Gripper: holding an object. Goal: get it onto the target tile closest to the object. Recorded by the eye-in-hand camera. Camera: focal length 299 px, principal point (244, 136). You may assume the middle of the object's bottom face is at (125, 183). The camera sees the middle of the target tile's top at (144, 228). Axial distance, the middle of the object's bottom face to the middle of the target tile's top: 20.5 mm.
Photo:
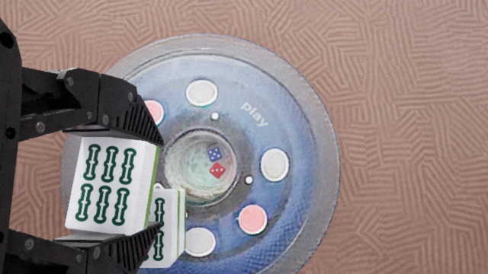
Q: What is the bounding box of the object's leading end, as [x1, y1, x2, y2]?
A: [88, 140, 160, 229]
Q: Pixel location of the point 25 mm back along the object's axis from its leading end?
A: (106, 183)
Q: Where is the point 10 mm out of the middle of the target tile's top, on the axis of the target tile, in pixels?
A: (138, 231)
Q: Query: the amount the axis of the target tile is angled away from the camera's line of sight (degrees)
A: 20°
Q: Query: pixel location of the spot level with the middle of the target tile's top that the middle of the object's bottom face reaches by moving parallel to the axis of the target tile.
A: (137, 183)
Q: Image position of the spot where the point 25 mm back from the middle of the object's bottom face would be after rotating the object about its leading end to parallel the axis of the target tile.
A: (105, 184)
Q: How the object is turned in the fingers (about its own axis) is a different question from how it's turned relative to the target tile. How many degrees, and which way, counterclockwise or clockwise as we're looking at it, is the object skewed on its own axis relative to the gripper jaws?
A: 7 degrees clockwise
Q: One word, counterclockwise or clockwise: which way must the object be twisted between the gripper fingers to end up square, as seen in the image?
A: counterclockwise
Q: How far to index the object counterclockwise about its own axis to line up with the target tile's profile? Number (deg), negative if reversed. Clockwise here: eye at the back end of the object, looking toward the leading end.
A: 7
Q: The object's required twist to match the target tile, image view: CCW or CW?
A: CCW
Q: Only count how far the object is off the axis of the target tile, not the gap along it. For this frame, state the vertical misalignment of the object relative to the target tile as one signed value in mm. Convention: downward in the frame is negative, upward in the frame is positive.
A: +30.3 mm
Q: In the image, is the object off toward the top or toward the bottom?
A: Top
